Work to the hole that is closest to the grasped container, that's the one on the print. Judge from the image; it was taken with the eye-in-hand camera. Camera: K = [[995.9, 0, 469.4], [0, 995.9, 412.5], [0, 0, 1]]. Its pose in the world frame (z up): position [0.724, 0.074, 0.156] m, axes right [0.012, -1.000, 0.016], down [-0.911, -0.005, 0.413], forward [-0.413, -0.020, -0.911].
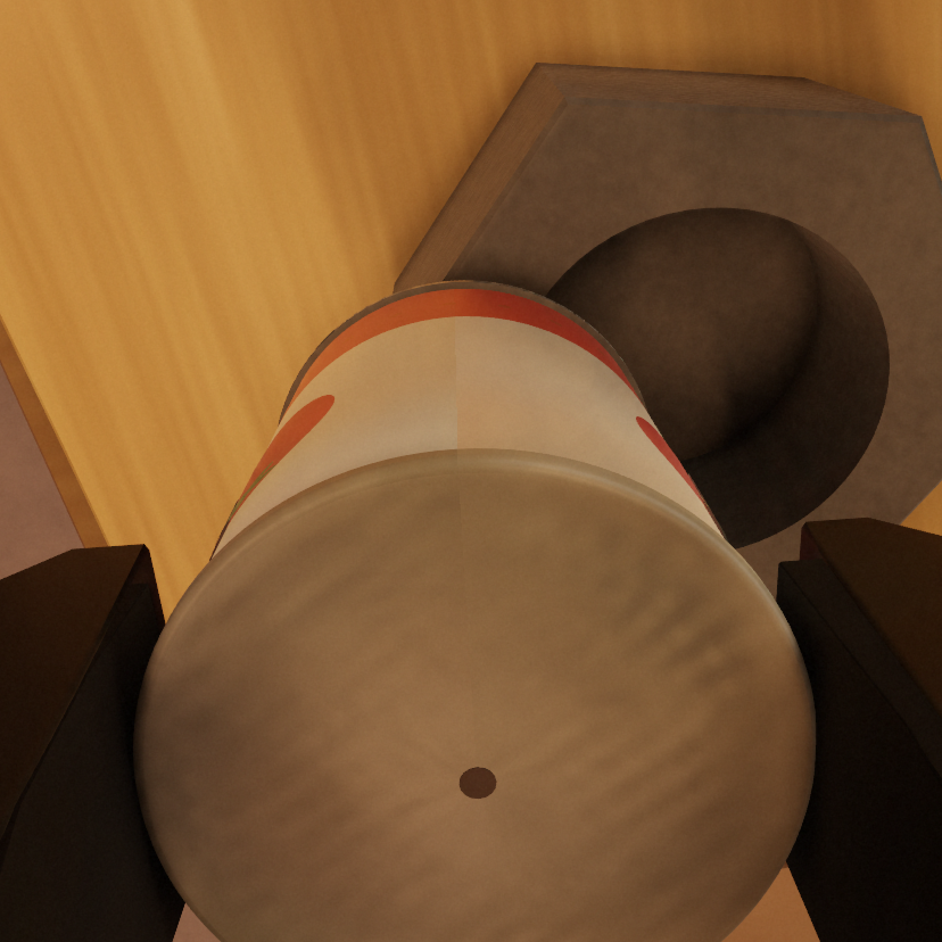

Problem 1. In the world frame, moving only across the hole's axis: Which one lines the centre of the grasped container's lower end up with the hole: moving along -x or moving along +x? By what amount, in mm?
+x, 7 mm

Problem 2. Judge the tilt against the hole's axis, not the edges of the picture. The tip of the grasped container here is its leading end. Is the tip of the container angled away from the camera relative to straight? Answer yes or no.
yes

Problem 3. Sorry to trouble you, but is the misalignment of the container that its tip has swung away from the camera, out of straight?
Yes

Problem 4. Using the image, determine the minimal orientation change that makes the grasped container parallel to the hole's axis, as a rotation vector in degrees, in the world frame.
[0, -6, 0]

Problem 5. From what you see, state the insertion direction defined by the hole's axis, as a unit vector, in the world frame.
[0.00, 0.00, -1.00]

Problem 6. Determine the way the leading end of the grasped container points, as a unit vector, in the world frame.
[-0.11, 0.00, -0.99]

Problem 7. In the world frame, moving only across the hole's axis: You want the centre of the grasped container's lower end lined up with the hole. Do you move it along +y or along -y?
-y

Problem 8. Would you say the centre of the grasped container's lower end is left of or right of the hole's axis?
Left
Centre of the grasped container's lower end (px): (464, 464)
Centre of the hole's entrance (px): (699, 395)
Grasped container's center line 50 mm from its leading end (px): (474, 706)
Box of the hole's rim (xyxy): [511, 208, 889, 556]
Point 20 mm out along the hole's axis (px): (741, 469)
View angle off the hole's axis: 27 degrees
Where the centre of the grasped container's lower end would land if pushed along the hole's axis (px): (464, 443)
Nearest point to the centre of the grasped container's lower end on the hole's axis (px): (710, 415)
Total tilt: 6 degrees
